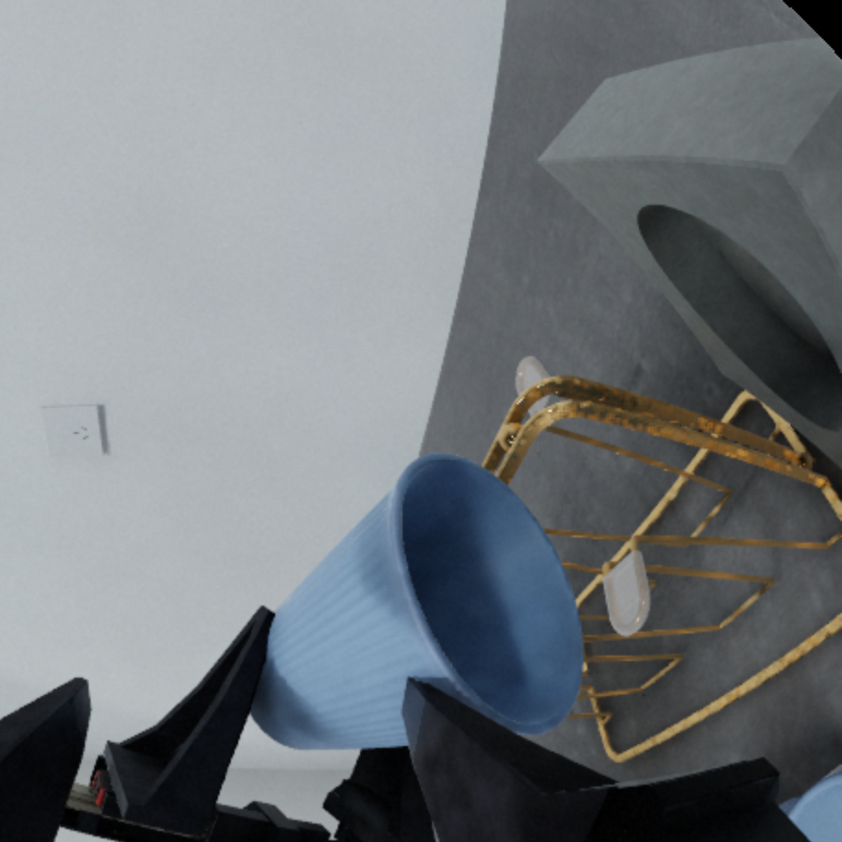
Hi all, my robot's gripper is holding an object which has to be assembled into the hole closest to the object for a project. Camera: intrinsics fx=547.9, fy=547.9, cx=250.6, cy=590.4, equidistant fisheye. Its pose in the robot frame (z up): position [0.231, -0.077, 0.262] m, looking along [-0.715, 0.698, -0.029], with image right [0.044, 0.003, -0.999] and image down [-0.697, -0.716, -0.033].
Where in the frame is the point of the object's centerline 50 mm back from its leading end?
(390, 640)

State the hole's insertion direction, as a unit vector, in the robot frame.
[0.88, 0.00, -0.47]

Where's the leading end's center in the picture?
(506, 582)

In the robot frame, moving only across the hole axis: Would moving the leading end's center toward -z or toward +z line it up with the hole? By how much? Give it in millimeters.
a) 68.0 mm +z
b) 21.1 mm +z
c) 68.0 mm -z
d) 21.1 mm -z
d

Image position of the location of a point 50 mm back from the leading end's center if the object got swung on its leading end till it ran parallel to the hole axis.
(391, 677)

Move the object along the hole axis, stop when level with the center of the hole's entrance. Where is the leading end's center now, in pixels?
(784, 300)

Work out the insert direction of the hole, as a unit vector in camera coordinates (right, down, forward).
[0.50, -0.60, -0.62]

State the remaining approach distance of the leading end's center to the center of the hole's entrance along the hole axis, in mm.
109.8 mm

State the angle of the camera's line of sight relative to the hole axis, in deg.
72°

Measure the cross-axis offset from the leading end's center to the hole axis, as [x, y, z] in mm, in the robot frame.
[-11.1, 29.6, -21.1]

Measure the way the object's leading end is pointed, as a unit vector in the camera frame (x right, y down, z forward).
[0.47, -0.38, -0.80]

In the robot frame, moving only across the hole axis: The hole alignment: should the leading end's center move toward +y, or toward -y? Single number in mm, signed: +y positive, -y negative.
+29.6

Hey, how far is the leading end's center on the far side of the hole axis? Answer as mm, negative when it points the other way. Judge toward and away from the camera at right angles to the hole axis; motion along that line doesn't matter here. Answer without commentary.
-37.6

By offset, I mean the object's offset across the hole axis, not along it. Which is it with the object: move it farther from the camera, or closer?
Move it farther from the camera, 37.6 mm.

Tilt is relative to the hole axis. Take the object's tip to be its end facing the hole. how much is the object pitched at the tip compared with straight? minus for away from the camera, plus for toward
+12°

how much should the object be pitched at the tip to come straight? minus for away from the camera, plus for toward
-12°

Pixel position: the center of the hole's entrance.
(744, 317)

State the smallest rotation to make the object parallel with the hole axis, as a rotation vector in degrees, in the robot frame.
[8, 1, 14]

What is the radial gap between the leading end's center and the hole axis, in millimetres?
38.0 mm
